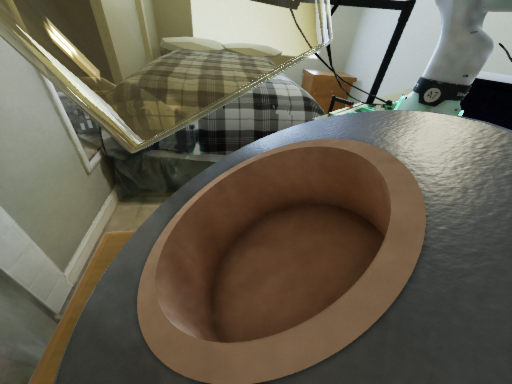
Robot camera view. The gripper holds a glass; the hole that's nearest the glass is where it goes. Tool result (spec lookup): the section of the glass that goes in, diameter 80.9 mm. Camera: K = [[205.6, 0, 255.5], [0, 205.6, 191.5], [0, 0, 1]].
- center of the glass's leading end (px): (227, 99)
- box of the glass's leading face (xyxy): [130, 42, 333, 154]
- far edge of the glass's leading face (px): (222, 100)
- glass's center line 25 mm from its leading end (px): (183, 12)
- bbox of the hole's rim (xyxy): [155, 146, 390, 342]
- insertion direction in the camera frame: [0.43, 0.75, 0.50]
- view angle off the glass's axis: 89 degrees
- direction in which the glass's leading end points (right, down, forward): [0.44, 0.79, 0.44]
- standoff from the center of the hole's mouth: 36.0 mm
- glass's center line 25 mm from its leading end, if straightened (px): (181, 10)
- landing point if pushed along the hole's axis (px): (269, 182)
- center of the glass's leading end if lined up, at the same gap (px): (201, 119)

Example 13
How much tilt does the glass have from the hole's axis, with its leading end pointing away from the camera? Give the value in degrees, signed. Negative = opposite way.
-4

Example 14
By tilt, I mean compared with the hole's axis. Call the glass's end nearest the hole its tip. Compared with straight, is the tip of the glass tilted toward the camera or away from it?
The tip is tilted 4° toward the camera.

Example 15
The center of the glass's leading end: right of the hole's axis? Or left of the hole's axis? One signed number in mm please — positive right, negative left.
9.8

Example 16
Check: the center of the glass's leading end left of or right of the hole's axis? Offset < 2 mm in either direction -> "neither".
right

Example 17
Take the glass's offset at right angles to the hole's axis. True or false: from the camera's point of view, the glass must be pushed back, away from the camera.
False

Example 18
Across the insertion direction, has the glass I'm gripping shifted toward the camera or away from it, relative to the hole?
It has shifted away from the camera.
